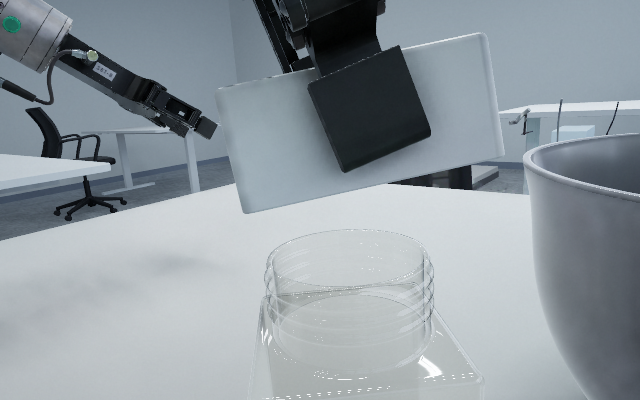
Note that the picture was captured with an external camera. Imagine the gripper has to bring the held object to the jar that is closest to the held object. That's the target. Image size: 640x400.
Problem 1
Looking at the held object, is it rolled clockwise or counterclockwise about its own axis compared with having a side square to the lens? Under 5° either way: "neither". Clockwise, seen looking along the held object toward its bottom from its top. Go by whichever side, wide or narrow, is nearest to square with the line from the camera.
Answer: counterclockwise

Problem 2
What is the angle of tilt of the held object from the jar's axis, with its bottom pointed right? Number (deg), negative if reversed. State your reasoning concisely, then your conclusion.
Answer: Bottom at [356, 174]
10 mm back along its center line: [349, 138]
If it were straight, that would be at [354, 138]
The difference has a component of 5.6 px left
At about 3.71 px/mm, that's 5.6 / 3.71 = 1.5 mm
Its top leans asin(1.5 / 10) = 9° that way, so its bottom points right
=> 9

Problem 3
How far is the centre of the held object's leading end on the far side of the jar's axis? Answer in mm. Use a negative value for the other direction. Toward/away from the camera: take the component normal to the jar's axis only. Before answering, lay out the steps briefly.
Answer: Bottom at [356, 174], jar at [346, 253]
Gap along the axis ≈ 22.0 mm
Pushed straight on, it lands at [360, 250]
Its miss has a component of 2.7 px farther from the camera
Scale that way ≈ 1.25 px/mm
Offset = 2.7 / 1.25 = 2.2 mm
=> 2.2

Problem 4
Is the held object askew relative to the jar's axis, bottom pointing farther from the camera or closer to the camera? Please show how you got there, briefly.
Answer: If it were straight, the held object would be seen about 80° from end-on
It's seen about 84° from end-on
Its top leans 84 - 80 = 4° farther from the camera, so its bottom points closer to the camera
=> closer
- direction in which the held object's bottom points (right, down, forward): [0.21, 0.97, 0.15]
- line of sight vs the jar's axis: 69°
